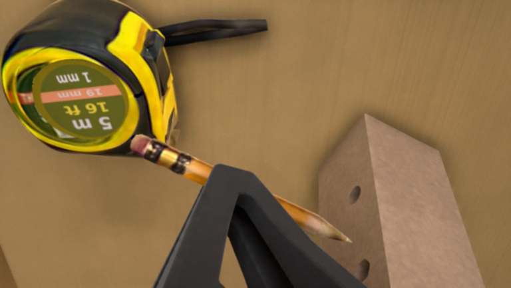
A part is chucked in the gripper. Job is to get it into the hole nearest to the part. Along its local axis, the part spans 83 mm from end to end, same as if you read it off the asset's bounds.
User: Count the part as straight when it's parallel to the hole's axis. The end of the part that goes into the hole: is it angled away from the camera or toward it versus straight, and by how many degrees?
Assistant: Toward the camera, 2°

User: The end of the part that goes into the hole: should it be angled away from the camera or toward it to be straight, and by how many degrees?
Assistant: Away from the camera, 2°

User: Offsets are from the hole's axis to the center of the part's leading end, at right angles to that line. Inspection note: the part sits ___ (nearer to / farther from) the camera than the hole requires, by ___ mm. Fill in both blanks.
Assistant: Nearer to, 4.3 mm

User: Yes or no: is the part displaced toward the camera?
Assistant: Yes

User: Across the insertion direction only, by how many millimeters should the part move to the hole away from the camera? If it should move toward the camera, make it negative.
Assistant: +4.3 mm

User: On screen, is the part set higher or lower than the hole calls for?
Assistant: higher

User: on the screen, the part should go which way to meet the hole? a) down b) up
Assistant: a

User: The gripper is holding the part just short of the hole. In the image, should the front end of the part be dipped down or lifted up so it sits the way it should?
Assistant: up

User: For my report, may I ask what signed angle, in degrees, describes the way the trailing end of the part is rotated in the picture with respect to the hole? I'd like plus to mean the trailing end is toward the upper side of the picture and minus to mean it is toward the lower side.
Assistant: +2°
